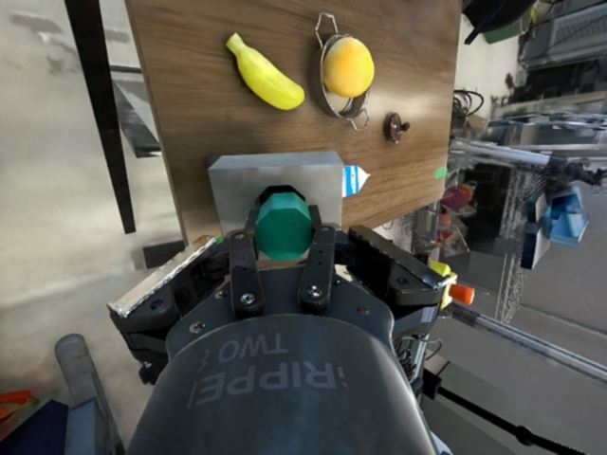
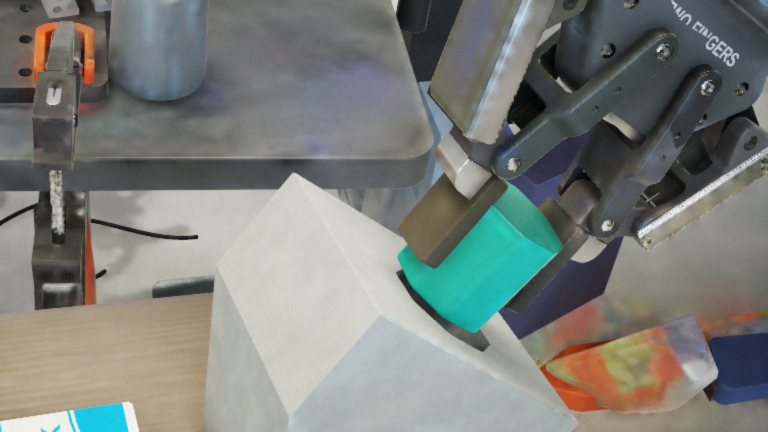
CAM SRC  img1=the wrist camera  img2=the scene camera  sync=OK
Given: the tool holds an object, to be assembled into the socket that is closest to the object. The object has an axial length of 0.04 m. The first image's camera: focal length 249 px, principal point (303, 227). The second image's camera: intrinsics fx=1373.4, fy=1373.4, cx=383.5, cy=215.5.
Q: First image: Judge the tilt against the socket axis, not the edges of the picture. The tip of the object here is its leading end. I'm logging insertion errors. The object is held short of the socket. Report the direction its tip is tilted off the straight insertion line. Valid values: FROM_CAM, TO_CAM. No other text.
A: FROM_CAM
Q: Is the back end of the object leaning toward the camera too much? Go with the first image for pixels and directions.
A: Yes
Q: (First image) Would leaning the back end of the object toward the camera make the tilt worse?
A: Yes
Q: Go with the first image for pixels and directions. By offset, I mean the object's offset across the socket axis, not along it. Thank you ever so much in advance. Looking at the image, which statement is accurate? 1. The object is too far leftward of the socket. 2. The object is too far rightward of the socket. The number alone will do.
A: 2
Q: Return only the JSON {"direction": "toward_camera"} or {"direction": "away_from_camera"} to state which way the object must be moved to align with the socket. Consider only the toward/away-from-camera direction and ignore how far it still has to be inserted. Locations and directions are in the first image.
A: {"direction": "toward_camera"}
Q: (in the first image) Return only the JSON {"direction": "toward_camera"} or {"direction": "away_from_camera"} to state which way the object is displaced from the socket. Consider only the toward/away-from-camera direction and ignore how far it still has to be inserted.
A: {"direction": "away_from_camera"}
